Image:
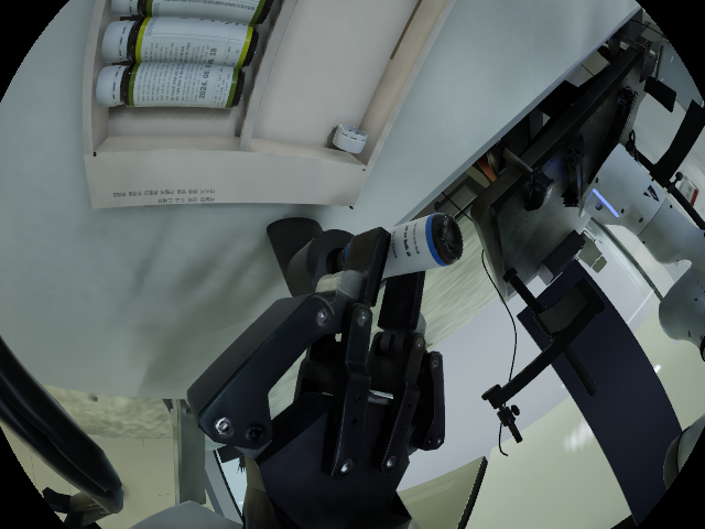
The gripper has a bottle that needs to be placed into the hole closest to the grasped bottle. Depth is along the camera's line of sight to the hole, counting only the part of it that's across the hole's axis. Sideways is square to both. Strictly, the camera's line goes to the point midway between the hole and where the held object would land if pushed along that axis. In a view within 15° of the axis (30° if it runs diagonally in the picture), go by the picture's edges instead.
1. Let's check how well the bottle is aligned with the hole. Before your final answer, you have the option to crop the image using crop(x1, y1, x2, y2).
crop(310, 120, 490, 300)
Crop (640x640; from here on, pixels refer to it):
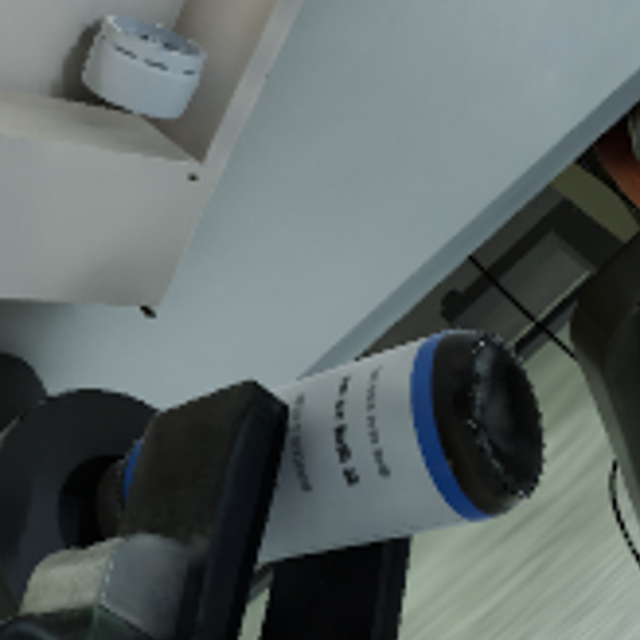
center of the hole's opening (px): [120, 521]
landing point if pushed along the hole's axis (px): [112, 525]
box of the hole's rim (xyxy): [57, 454, 179, 591]
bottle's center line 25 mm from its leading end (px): [244, 483]
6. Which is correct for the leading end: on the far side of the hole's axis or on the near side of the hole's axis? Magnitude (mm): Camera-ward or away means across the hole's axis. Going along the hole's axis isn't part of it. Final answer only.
2 mm to the near side
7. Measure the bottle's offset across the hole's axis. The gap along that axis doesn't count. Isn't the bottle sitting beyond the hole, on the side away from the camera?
No
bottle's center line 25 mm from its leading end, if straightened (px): [225, 464]
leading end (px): [137, 511]
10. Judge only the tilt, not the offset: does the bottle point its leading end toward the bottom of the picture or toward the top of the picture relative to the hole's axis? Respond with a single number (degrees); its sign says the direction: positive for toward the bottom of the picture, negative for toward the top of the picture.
-9
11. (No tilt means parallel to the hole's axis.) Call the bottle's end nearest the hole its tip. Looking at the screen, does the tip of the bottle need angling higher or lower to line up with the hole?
Lower
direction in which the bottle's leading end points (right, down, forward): [-0.66, 0.17, 0.73]
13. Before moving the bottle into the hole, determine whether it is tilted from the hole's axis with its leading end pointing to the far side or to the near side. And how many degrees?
5° to the near side
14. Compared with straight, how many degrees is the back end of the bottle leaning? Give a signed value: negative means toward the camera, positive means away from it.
+5°
